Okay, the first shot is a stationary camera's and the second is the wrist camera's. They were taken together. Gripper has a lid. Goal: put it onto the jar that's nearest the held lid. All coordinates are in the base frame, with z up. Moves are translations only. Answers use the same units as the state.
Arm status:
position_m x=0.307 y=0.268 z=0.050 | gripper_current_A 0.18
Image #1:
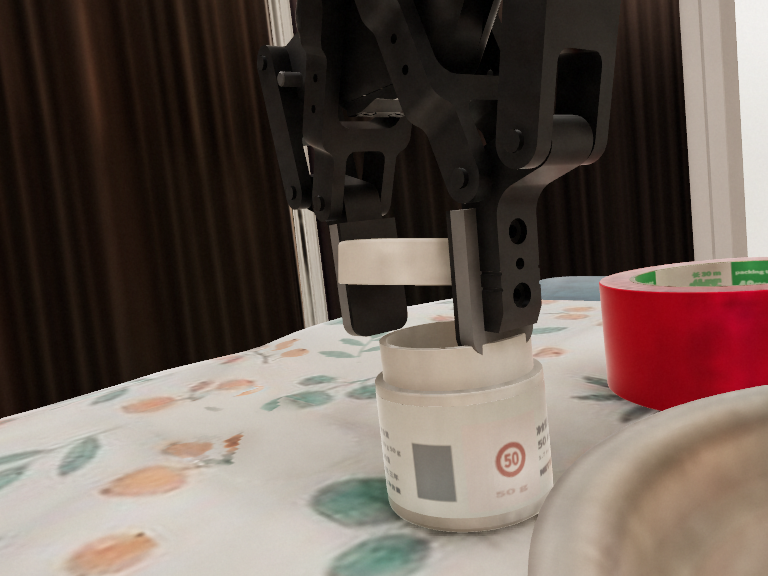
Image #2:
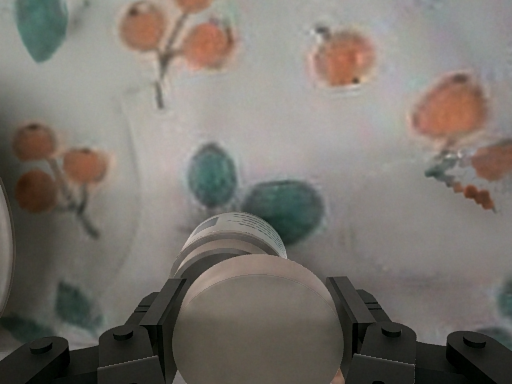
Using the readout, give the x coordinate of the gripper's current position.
0.307 m

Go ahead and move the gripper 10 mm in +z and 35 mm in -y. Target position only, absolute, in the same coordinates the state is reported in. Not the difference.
x=0.307 y=0.233 z=0.060
